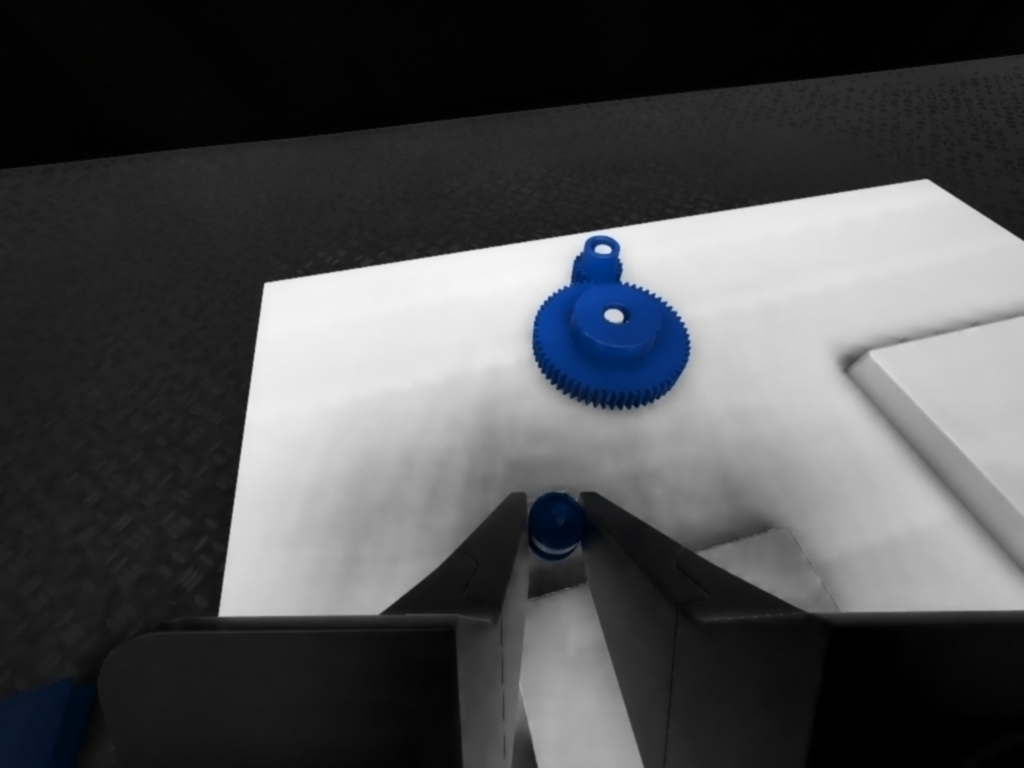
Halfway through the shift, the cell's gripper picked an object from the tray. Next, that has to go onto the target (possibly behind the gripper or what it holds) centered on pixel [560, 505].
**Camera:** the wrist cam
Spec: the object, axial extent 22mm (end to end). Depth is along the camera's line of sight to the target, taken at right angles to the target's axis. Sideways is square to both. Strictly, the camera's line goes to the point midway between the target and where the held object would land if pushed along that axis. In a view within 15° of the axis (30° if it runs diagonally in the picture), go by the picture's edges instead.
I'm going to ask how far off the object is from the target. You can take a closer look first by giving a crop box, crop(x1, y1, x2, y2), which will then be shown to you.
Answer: crop(470, 430, 640, 600)
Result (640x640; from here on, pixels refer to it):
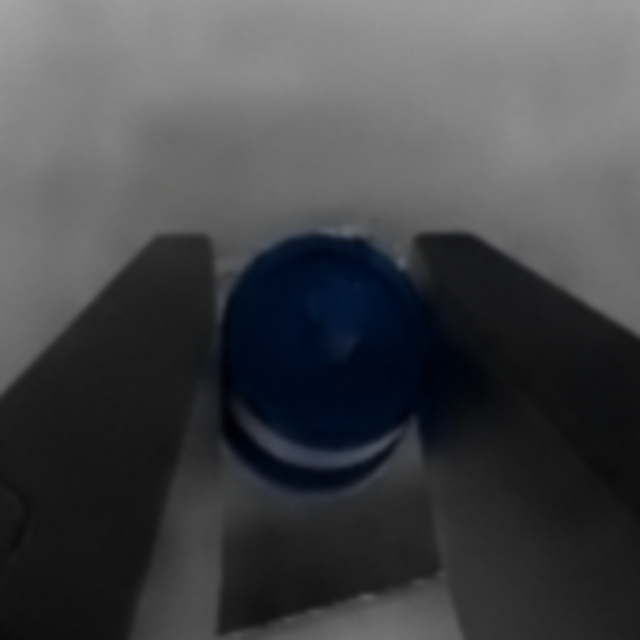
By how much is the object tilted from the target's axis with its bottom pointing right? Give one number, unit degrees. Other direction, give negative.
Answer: -1
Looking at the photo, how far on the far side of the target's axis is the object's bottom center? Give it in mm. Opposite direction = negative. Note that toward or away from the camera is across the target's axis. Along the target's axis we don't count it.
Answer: -9.1
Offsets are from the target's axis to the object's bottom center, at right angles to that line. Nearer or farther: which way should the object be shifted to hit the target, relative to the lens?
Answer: Farther
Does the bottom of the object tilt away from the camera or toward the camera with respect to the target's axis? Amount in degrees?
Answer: away, 1 degree
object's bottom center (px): (306, 391)
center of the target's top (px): (340, 282)
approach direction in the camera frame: [0.00, 0.56, 0.83]
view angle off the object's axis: 14 degrees
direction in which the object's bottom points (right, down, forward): [-0.01, 0.54, 0.84]
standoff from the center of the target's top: 2.3 mm
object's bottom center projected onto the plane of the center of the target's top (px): (303, 399)
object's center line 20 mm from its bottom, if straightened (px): (333, 308)
